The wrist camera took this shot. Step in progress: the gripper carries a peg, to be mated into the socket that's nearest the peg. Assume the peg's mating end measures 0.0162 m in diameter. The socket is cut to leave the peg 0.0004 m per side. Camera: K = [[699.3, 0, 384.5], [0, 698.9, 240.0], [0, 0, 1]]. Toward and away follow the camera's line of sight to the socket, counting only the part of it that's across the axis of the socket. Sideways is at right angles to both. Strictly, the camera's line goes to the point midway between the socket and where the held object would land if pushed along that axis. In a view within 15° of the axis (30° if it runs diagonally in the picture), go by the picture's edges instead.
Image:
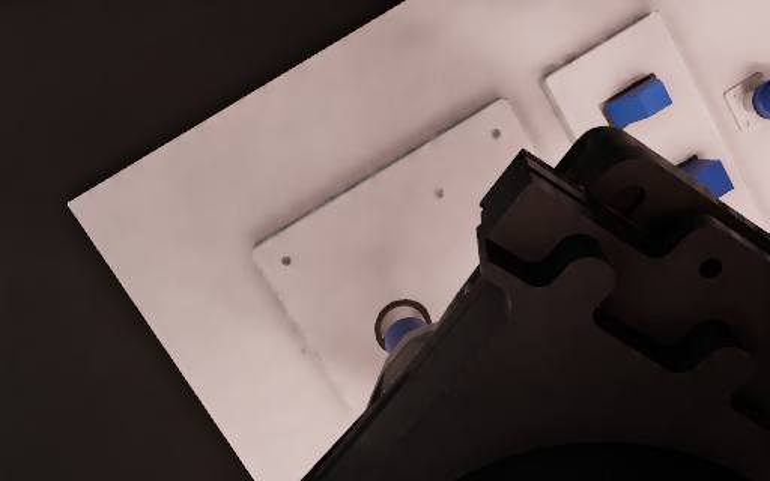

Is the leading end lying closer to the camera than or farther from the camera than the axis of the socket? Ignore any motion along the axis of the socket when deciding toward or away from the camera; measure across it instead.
closer

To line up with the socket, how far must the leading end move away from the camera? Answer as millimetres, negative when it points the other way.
4.5

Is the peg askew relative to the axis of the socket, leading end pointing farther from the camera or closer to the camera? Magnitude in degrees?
Hard to tell from this view: somewhere between 13.0° closer and 17.0° farther. I'd look again from closer, or from another side.
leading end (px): (409, 340)
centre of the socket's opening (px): (403, 328)
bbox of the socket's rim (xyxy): [380, 306, 425, 350]
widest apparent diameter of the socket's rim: 46 px
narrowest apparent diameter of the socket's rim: 44 px
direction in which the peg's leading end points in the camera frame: [-0.12, -0.18, 0.98]
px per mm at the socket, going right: 2.7
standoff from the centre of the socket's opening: 31.8 mm
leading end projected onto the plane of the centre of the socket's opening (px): (397, 318)
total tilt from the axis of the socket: 4.0°
